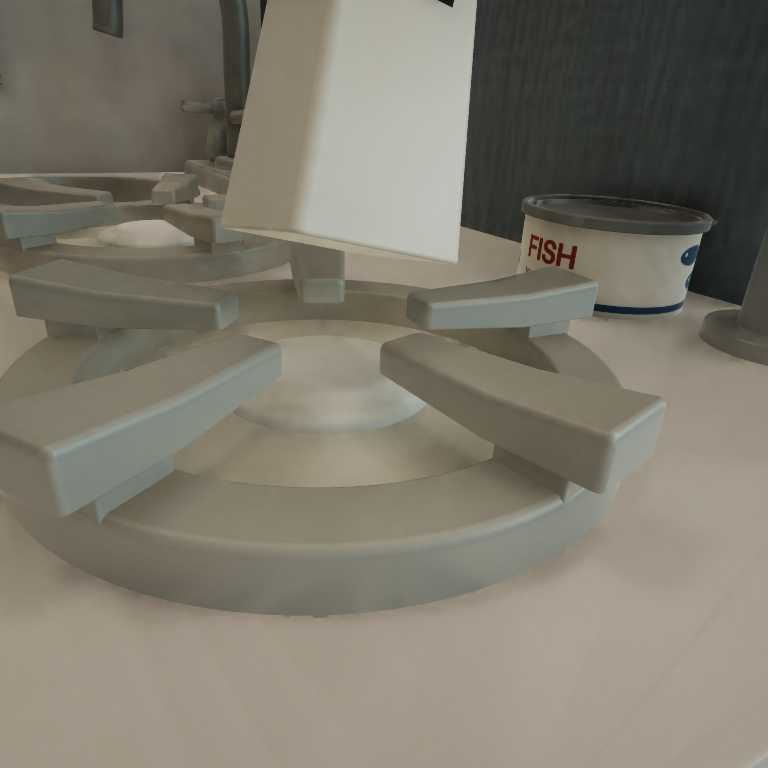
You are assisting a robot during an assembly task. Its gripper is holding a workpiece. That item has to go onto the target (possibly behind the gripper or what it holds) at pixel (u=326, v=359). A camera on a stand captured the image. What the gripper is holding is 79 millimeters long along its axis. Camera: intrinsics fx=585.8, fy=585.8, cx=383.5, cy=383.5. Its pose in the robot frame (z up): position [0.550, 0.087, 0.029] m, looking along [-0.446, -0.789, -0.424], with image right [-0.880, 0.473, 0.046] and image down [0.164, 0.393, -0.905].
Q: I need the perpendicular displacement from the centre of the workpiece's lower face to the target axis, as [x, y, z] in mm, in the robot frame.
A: [0.1, -4.2, 0.0]
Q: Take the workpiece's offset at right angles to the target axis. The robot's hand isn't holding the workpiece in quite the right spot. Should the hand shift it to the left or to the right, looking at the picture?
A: It should shift it to the left.
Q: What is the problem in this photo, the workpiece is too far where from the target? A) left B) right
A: B
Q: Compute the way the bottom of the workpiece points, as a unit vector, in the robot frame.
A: [0.22, 0.17, -0.96]
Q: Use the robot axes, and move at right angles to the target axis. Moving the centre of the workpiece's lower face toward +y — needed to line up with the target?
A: no
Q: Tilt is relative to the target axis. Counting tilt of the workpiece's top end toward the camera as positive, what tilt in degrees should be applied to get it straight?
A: 14°
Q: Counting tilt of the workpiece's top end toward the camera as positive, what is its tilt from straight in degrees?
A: -14°
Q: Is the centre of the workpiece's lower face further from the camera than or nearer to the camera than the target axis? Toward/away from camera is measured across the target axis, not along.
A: nearer
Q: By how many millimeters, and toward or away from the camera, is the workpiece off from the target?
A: 3.8 mm toward the camera.
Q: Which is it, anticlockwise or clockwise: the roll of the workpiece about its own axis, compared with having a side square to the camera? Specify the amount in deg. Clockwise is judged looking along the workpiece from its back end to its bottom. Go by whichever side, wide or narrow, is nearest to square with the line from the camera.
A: anticlockwise, 30 degrees
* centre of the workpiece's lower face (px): (335, 245)
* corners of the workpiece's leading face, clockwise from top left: (217, 227), (293, 232), (461, 265), (362, 254)
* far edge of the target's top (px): (326, 332)
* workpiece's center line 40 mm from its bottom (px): (366, 31)
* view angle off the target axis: 67 degrees
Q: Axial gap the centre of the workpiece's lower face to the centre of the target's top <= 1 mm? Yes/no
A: no
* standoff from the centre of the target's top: 26.3 mm
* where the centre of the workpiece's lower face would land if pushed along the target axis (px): (334, 365)
